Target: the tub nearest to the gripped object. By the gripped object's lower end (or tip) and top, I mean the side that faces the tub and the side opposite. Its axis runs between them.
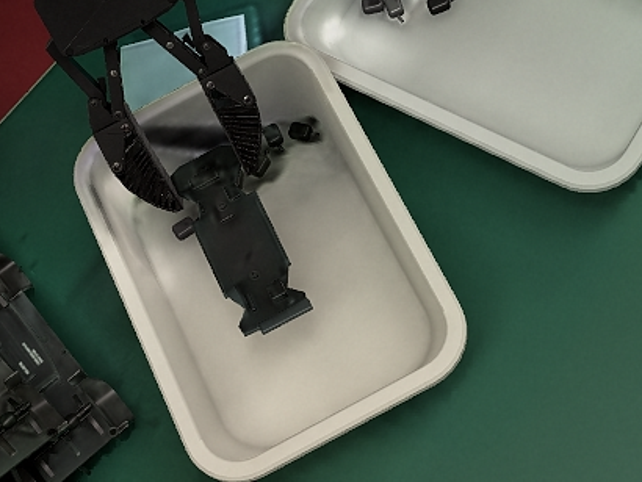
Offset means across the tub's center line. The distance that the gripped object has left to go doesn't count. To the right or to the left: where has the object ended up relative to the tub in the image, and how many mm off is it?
To the left, 10.1 mm
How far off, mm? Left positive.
10.1 mm
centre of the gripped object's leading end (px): (239, 240)
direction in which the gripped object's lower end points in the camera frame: [0.19, 0.43, 0.88]
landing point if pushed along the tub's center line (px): (242, 245)
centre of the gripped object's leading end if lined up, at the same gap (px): (254, 238)
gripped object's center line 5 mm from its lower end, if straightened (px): (236, 237)
